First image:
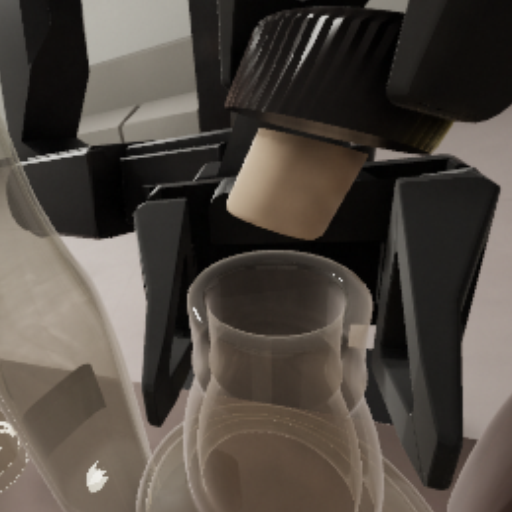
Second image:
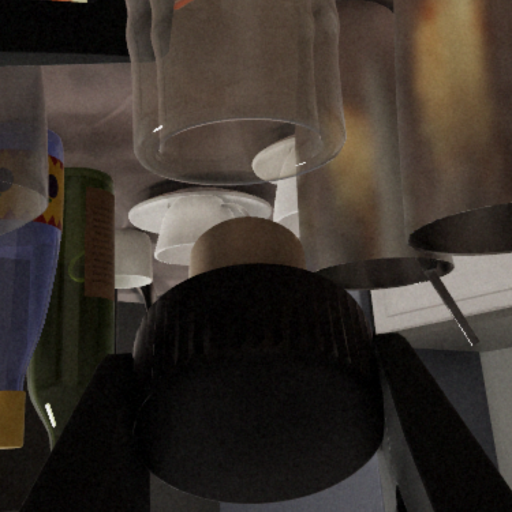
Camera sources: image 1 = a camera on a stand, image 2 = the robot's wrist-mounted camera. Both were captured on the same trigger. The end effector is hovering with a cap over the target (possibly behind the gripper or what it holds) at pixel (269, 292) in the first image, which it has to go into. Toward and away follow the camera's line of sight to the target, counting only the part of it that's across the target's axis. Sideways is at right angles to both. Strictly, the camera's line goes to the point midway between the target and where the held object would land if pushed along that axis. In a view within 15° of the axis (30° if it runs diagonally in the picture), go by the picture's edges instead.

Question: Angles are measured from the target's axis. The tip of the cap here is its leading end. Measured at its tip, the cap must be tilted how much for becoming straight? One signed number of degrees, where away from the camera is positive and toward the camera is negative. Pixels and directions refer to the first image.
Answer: +20.2°

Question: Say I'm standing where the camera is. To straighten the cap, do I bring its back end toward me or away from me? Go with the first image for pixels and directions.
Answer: Toward

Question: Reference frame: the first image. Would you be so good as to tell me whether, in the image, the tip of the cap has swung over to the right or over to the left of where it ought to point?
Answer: It has swung 24.7° over to the left.

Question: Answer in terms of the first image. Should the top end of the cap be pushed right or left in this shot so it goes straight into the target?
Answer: Left.
